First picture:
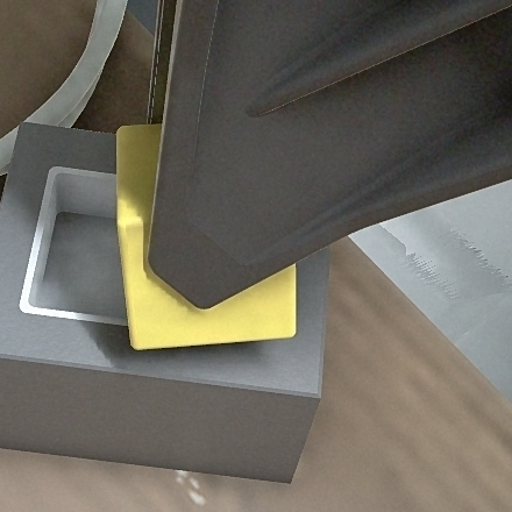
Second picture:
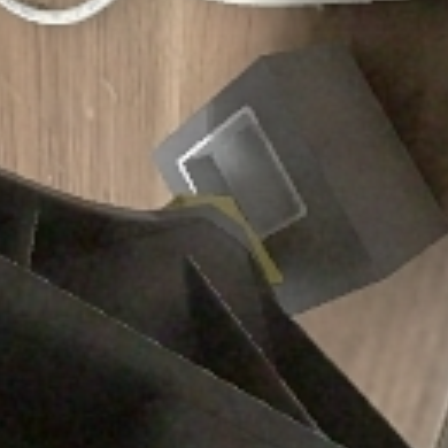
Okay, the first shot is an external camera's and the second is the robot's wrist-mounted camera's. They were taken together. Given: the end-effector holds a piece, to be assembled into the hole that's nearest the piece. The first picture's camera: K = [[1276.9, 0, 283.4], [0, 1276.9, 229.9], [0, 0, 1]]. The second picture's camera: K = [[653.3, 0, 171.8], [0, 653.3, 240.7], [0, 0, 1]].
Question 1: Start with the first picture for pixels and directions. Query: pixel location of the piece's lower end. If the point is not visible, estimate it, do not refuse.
(209, 293)
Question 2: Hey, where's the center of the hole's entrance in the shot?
(122, 247)
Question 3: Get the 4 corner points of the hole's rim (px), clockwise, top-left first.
(55, 171), (210, 192), (192, 327), (26, 306)
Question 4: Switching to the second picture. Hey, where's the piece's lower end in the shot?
(220, 265)
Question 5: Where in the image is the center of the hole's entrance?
(237, 185)
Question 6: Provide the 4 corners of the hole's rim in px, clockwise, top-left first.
(181, 163), (246, 110), (302, 210), (229, 252)
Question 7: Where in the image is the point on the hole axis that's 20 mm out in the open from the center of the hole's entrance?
(183, 206)
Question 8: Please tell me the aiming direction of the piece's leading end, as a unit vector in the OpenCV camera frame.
[0.53, -0.03, 0.85]
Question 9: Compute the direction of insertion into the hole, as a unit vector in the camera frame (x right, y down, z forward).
[0.68, -0.30, 0.67]
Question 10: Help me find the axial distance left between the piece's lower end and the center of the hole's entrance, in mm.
7.6
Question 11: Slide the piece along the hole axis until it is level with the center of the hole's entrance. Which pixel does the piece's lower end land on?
(239, 255)
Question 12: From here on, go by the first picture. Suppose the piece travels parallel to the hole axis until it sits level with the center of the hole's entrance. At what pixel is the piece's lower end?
(205, 316)
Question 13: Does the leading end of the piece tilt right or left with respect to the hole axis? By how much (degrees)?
8 degrees right
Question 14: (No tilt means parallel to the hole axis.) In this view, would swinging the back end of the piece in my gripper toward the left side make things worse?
Yes
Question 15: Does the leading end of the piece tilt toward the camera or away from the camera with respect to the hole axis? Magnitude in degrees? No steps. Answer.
19 degrees toward
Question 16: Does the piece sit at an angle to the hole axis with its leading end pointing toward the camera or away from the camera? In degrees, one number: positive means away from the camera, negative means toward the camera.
-19
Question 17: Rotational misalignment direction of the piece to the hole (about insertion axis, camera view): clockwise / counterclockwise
counterclockwise
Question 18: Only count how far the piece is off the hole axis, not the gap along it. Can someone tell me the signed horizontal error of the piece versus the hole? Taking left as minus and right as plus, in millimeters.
+14.8 mm
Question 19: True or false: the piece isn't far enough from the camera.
True
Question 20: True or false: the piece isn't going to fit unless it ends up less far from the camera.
False
